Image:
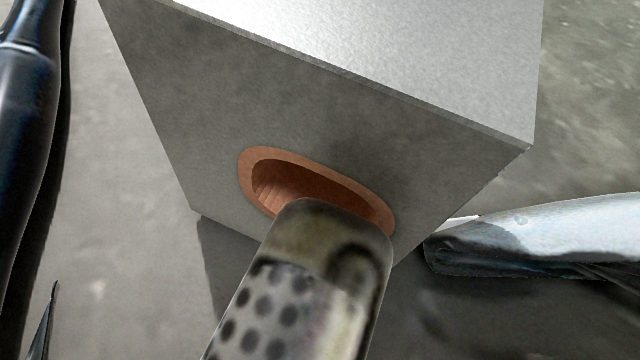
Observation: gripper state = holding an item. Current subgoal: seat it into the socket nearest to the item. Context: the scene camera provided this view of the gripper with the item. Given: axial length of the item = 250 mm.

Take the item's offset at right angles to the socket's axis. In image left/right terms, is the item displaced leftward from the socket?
No

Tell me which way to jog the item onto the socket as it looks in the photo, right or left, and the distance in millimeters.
Left, 9.7 millimeters

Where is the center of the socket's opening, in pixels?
[310, 206]

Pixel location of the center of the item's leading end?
[338, 227]

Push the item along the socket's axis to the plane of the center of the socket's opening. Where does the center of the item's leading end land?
[340, 221]

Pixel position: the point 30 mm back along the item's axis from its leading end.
[293, 332]
